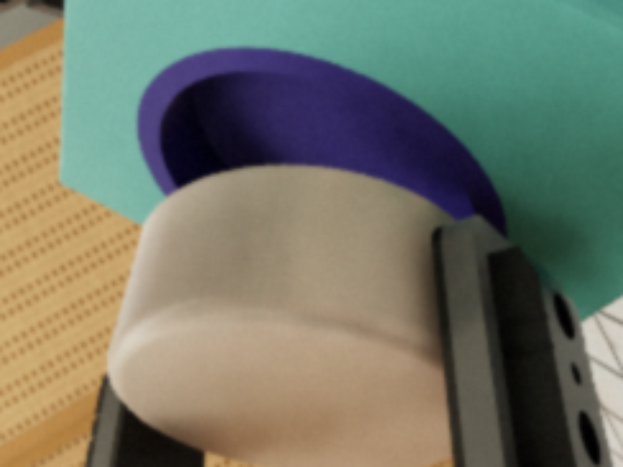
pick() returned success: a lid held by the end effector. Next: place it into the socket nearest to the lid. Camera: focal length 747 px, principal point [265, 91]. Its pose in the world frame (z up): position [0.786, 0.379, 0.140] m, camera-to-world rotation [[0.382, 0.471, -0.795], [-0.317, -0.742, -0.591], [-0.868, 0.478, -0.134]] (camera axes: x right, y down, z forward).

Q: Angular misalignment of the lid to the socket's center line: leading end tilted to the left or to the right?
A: left

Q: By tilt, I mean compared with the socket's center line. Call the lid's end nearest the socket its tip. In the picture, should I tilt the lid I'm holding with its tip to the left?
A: No

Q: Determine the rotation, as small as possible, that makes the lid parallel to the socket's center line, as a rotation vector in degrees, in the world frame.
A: [-3, -15, 3]

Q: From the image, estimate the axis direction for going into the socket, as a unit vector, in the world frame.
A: [-0.67, 0.00, -0.74]

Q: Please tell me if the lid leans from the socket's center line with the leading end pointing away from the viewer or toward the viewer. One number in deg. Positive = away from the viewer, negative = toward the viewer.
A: +3.9

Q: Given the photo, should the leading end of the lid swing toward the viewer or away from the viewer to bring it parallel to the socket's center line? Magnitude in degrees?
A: 3.9 degrees toward

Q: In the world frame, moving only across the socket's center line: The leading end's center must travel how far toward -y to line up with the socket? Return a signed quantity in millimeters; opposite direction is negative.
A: -2.8

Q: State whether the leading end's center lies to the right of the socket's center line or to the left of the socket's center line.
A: right

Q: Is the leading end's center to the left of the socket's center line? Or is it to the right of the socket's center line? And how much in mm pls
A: 5.9 mm right

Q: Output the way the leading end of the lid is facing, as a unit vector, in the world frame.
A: [-0.84, 0.08, -0.54]

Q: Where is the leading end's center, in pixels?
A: [307, 270]

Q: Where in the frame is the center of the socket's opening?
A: [307, 196]

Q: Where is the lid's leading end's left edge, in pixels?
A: [141, 234]

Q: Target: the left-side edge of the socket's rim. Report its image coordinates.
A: [159, 129]

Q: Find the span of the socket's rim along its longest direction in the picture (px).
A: 338

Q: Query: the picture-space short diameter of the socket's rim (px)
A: 190

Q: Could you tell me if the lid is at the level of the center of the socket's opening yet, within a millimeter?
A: no

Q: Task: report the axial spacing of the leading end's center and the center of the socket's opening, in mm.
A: 15.2

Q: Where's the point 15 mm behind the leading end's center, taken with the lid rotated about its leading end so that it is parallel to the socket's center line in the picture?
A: [277, 341]

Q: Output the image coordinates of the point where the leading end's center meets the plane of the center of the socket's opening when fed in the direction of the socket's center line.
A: [334, 208]
